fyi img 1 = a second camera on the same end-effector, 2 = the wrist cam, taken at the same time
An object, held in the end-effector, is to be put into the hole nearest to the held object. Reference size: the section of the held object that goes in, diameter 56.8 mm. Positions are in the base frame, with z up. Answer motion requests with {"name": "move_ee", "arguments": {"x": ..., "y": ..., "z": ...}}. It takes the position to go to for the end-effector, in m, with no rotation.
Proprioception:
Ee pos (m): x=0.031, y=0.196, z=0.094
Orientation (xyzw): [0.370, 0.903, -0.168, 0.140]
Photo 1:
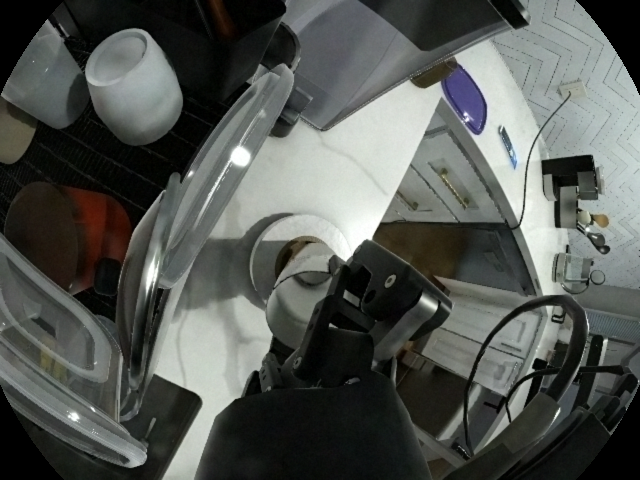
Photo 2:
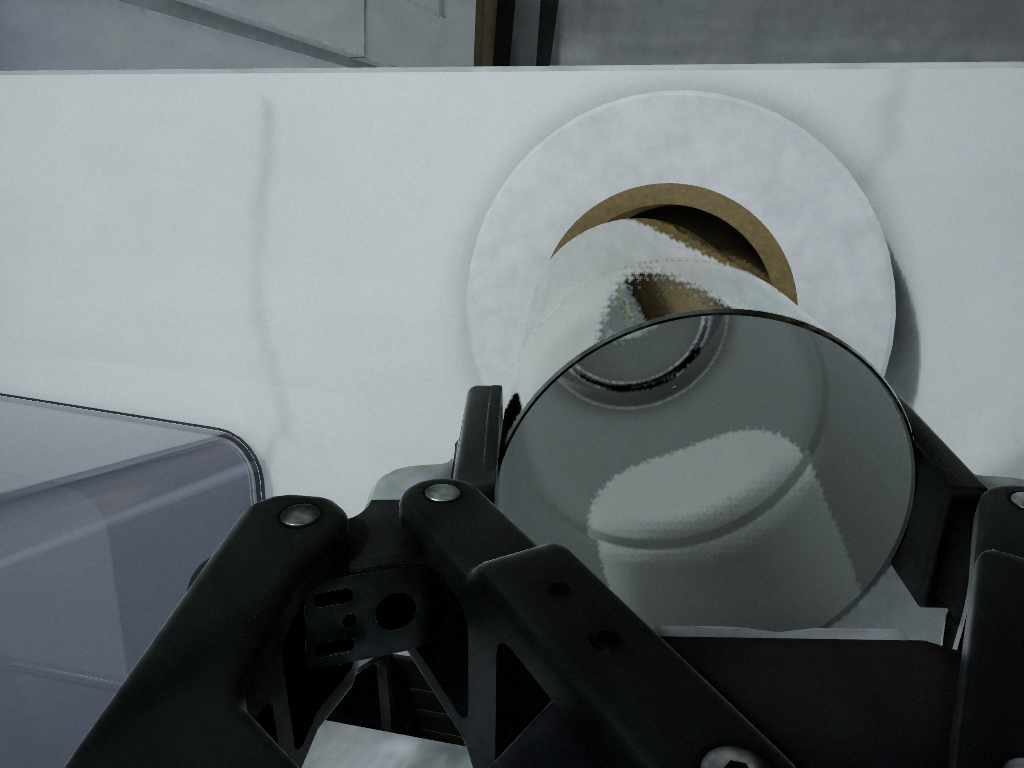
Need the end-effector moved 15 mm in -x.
{"name": "move_ee", "arguments": {"x": 0.016, "y": 0.196, "z": 0.094}}
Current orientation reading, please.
[0.370, 0.903, -0.168, 0.140]
